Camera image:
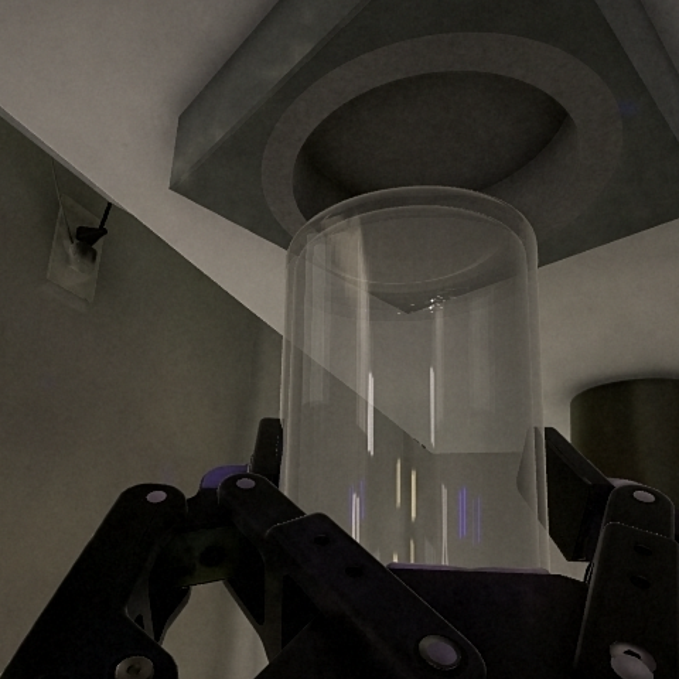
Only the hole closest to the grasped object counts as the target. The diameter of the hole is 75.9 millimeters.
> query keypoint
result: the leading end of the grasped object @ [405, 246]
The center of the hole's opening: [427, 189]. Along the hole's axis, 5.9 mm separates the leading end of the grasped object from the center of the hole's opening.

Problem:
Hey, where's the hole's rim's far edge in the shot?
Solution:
[423, 261]

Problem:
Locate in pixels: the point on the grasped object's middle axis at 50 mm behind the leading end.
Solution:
[405, 403]

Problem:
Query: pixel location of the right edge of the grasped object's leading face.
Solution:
[523, 237]

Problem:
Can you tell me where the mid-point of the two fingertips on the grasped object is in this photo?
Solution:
[398, 438]

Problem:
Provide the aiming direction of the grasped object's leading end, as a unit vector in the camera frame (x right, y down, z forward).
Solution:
[0.03, -0.99, 0.14]

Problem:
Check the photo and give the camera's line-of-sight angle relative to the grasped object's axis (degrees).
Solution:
63°

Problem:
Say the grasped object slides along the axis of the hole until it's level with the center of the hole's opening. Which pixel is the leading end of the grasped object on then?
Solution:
[405, 229]

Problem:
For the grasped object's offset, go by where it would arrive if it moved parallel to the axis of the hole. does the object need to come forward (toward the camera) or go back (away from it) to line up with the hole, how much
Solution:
forward, 18 mm

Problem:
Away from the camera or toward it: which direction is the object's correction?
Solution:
Toward the camera.

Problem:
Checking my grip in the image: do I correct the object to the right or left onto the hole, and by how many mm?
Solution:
Right, 6 mm

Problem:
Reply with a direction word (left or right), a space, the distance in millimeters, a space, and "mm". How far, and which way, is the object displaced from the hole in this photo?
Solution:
left 6 mm

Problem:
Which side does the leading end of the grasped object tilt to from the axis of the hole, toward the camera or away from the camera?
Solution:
toward

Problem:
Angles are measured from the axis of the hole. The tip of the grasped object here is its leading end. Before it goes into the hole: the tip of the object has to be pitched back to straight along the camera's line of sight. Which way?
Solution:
Away from the lens
